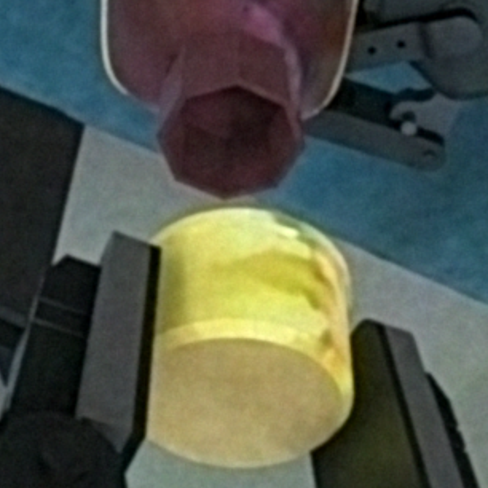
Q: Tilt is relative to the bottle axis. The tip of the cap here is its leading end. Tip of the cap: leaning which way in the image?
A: Right
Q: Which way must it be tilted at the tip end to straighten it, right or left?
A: left
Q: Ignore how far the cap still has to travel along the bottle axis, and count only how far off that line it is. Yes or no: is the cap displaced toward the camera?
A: No
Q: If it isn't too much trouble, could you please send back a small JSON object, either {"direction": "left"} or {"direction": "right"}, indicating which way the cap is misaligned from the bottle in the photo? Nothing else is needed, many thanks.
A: {"direction": "right"}
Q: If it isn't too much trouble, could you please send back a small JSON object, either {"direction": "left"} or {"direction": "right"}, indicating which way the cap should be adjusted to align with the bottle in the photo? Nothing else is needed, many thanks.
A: {"direction": "left"}
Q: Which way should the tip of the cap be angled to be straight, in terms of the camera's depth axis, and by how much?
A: Toward the camera, 2.2°
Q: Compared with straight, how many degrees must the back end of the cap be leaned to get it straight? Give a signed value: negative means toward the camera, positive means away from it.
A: +2.2°
